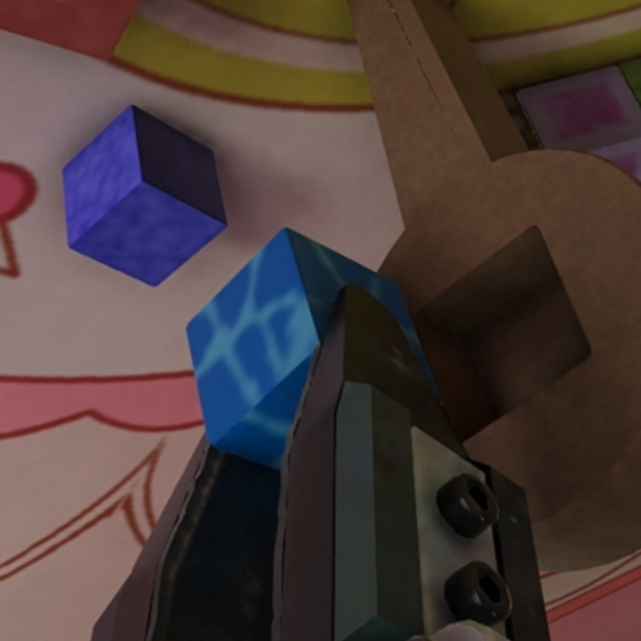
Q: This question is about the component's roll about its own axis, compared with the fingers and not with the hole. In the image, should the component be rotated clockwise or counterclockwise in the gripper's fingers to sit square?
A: clockwise
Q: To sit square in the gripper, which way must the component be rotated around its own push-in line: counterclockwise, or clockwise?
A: It must be rotated clockwise, by 1.6 degrees.
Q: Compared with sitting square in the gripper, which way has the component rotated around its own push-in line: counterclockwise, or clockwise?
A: It has rotated counterclockwise, by 1.6 degrees.
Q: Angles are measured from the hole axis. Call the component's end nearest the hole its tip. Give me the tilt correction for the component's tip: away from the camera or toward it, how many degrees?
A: Away from the camera, 3.6°
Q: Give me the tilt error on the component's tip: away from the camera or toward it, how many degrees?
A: Toward the camera, 3.6°
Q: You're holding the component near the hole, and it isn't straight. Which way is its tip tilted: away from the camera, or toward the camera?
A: toward
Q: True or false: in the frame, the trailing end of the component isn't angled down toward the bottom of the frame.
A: False
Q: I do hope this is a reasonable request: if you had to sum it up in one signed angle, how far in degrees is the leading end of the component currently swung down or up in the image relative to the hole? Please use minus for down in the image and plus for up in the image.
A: +1.6°
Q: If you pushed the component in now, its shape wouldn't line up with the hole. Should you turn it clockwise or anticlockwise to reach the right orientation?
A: Turn it clockwise.
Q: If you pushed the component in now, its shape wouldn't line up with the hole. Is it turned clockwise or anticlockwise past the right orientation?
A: It's turned anticlockwise past it.
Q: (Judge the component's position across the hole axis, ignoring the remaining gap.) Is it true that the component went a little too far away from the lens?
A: Yes
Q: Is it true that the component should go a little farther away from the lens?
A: No
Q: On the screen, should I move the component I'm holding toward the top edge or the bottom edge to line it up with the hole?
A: top
